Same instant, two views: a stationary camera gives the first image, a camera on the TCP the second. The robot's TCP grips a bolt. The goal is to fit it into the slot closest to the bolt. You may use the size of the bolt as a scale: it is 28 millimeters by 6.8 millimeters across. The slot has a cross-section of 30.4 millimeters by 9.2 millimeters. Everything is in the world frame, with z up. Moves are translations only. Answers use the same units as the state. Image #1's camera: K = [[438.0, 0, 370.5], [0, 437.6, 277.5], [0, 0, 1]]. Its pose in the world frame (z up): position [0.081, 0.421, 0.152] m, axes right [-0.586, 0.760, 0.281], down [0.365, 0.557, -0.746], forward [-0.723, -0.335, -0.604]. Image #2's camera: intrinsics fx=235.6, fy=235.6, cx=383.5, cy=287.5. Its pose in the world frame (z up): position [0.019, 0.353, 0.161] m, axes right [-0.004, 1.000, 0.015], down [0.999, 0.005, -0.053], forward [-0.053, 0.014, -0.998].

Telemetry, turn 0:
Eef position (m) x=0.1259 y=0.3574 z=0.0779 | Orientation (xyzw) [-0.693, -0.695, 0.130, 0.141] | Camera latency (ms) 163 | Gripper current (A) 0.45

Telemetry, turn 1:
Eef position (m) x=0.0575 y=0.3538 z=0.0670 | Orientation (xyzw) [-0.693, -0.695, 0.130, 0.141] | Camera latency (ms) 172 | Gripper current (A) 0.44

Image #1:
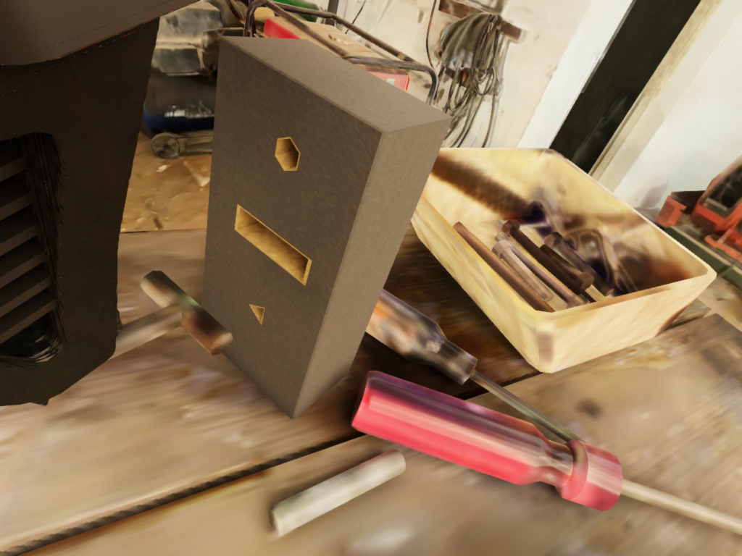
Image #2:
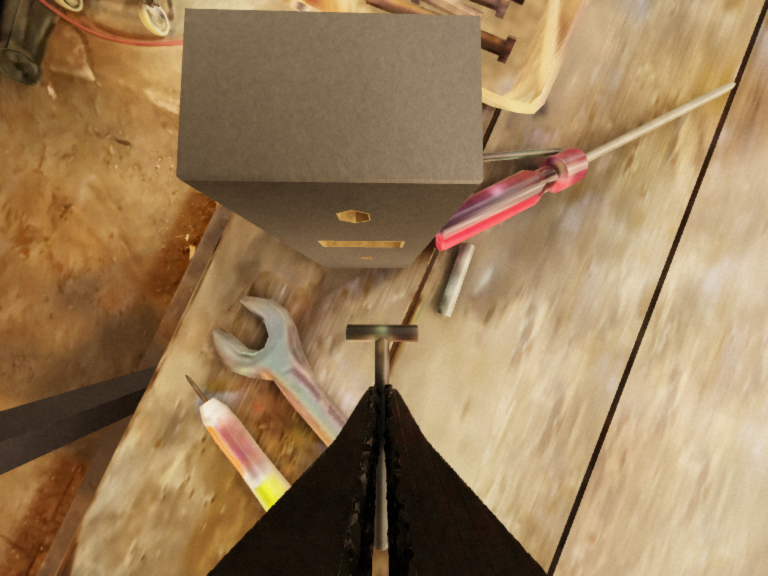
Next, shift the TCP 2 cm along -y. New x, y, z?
x=0.0575 y=0.3338 z=0.0670
